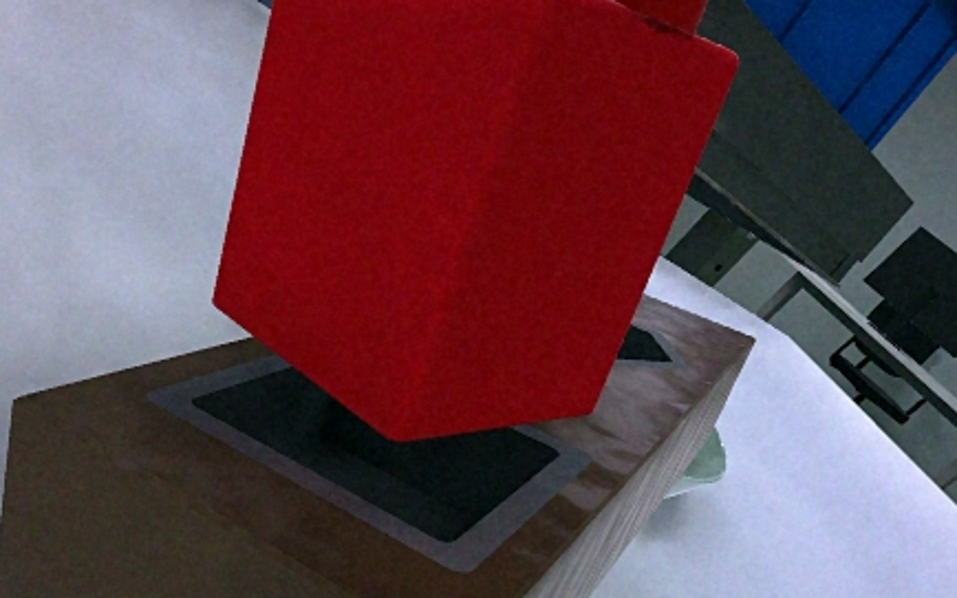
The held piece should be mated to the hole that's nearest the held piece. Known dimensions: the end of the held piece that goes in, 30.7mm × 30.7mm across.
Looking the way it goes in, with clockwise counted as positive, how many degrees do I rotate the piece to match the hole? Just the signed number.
-18
